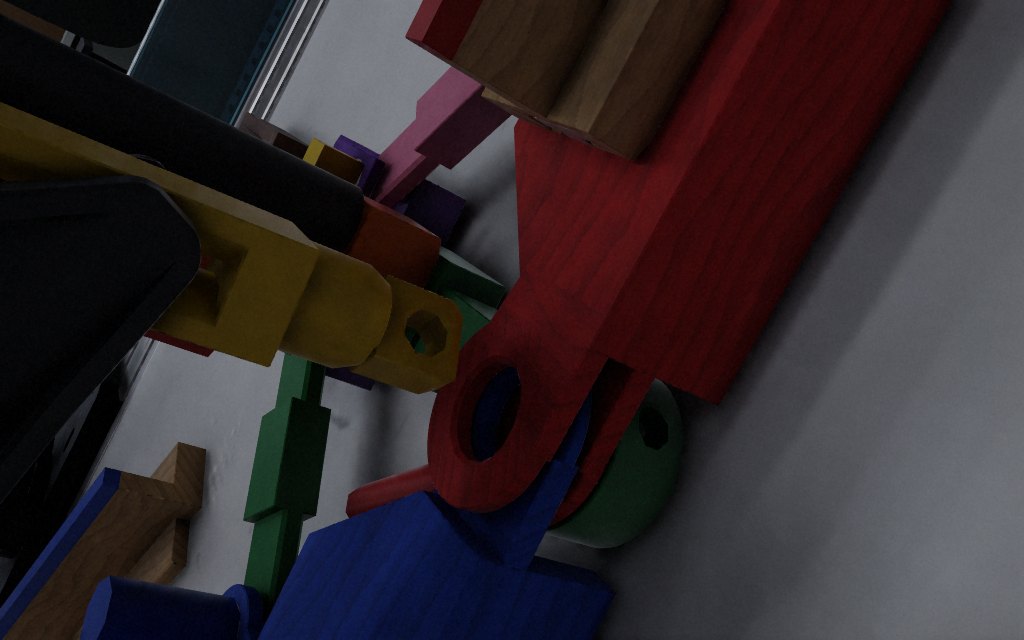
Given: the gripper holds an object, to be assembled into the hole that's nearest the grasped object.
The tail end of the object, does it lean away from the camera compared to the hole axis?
yes

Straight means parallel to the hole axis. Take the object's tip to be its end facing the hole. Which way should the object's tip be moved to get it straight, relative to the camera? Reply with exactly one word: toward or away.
away

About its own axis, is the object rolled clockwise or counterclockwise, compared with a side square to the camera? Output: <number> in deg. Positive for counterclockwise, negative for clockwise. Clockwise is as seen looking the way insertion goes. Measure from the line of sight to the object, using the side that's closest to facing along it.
27

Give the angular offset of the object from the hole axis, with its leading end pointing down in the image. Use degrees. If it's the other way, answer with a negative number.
-1

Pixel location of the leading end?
(451, 353)

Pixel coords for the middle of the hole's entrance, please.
(484, 409)

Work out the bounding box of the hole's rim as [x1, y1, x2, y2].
[452, 358, 518, 461]

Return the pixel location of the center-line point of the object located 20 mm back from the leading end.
(347, 314)

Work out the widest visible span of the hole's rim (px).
109

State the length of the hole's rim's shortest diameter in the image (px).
59

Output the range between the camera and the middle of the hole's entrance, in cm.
16.0 cm

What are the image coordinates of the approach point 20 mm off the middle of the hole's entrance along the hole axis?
(389, 375)

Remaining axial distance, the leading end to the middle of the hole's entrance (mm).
9.8 mm

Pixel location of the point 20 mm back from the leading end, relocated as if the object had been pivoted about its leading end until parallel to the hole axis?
(351, 313)

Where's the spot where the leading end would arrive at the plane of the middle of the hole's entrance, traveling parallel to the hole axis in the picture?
(495, 370)

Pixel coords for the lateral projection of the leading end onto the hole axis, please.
(439, 392)

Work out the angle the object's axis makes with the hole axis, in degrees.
4

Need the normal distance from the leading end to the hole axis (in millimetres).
7.2
